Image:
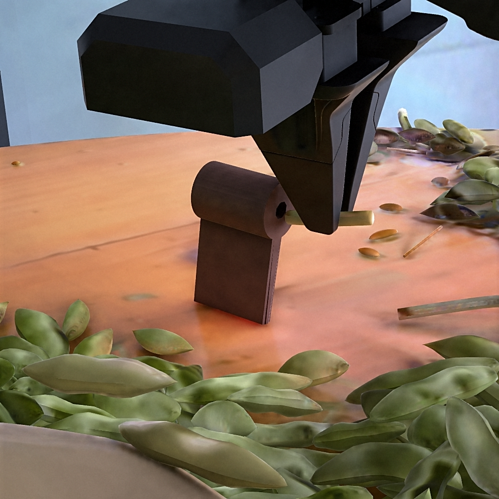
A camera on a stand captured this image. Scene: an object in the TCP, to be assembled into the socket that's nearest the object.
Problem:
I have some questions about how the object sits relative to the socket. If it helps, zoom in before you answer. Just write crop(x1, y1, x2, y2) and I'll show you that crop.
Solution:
crop(260, 170, 360, 270)
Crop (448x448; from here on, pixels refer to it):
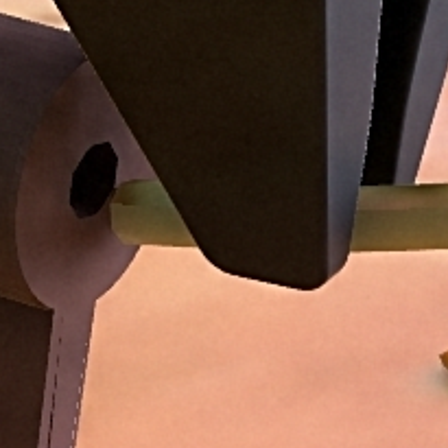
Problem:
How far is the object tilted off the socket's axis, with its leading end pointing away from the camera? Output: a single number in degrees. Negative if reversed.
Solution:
4
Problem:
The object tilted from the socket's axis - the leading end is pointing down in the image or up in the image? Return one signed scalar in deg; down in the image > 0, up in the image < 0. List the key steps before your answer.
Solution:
Leading end at (127, 212)
20 mm back along its center line: (337, 213)
If it were straight, that would be at (335, 271)
The difference has a component of 56.4 px up in the image
At about 12.62 px/mm, that's 56.4 / 12.62 = 4.5 mm
Its rear end leans asin(4.5 / 20) = 13° that way, so its leading end points down in the image
=> 13
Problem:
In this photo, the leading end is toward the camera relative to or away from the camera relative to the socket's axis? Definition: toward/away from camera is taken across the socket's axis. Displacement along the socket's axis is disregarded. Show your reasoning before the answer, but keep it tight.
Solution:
Leading end at (127, 212), socket at (93, 180)
Gap along the axis ≈ 1.7 mm
Pushed straight in, it lands at (110, 207)
Its miss has a component of 23.0 px away from the camera
Scale that way ≈ 6.36 px/mm
Offset = 23.0 / 6.36 = 3.6 mm
=> away
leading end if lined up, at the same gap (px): (111, 185)
